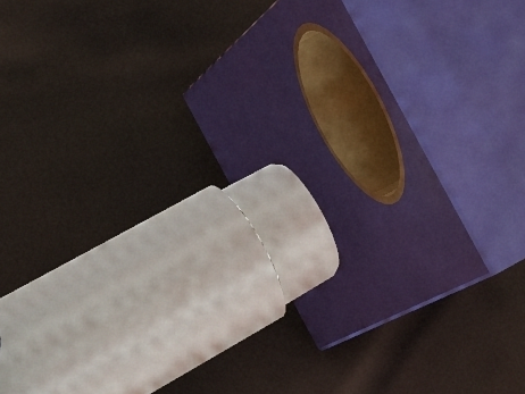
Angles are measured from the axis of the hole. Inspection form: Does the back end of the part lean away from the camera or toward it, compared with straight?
The back end leans 3° away from the camera.
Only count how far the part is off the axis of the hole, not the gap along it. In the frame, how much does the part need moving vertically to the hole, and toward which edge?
11 mm, toward the top edge
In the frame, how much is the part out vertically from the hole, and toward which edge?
11 mm, toward the bottom edge
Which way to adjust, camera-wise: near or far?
Far.
